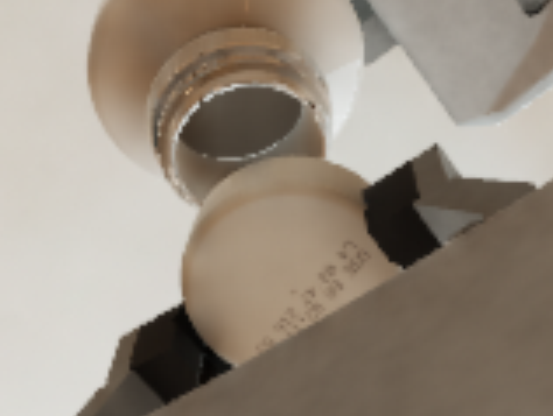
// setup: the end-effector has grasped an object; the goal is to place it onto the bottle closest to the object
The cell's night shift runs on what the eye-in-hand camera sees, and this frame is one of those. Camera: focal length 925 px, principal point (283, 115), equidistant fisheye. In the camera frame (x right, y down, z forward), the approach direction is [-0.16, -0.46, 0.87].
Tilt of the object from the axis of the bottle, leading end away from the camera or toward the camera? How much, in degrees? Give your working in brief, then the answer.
Leading end at (296, 257)
10 mm back along its center line: (293, 282)
If it were straight, that would be at (306, 292)
The difference has a component of 10.7 px toward the camera
At about 4.53 px/mm, that's 10.7 / 4.53 = 2.4 mm
Its tail end leans asin(2.4 / 10) = 14° that way, so its leading end points away from the camera
So: away, 14 degrees
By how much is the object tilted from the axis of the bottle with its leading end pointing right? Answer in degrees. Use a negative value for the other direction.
10
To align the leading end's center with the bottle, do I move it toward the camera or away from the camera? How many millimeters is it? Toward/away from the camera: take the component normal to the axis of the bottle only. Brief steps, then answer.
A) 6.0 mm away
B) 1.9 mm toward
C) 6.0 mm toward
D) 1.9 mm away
Leading end at (296, 257), bottle at (249, 153)
Gap along the axis ≈ 28.9 mm
Pushed straight on, it lands at (271, 173)
Its miss has a component of 25.2 px away from the camera
Scale that way ≈ 4.2 px/mm
Offset = 25.2 / 4.2 = 6.0 mm
So: C
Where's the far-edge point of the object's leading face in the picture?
(317, 348)
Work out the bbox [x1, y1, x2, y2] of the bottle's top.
[166, 78, 330, 222]
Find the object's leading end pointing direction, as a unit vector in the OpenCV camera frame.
[0.07, -0.29, 0.95]
